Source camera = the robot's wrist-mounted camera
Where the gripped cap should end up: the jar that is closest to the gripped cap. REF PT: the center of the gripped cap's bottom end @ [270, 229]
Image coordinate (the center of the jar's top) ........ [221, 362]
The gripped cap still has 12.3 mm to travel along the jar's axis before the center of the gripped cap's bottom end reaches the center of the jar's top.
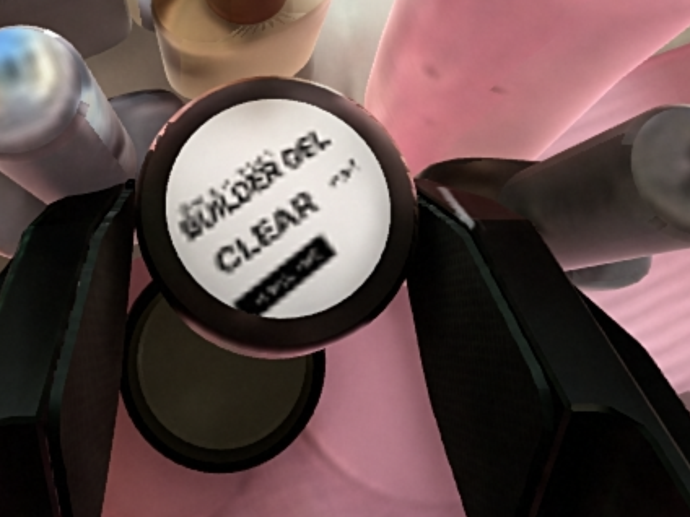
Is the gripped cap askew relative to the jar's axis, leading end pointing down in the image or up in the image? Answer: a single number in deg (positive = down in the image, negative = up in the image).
5
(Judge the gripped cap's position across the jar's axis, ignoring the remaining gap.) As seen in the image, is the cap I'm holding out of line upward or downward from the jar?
upward
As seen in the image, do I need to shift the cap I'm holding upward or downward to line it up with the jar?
downward
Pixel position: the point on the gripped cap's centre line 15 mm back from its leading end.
[279, 204]
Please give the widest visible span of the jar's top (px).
216 px
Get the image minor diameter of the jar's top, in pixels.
205 px
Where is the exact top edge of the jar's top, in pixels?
[222, 256]
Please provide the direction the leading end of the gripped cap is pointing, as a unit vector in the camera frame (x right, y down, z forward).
[-0.05, 0.33, 0.94]
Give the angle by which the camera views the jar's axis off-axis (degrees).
4°
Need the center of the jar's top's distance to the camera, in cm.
11.5 cm
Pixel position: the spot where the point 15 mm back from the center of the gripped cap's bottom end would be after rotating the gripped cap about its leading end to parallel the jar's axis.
[279, 214]
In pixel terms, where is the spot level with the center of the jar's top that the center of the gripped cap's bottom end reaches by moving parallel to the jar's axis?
[265, 238]
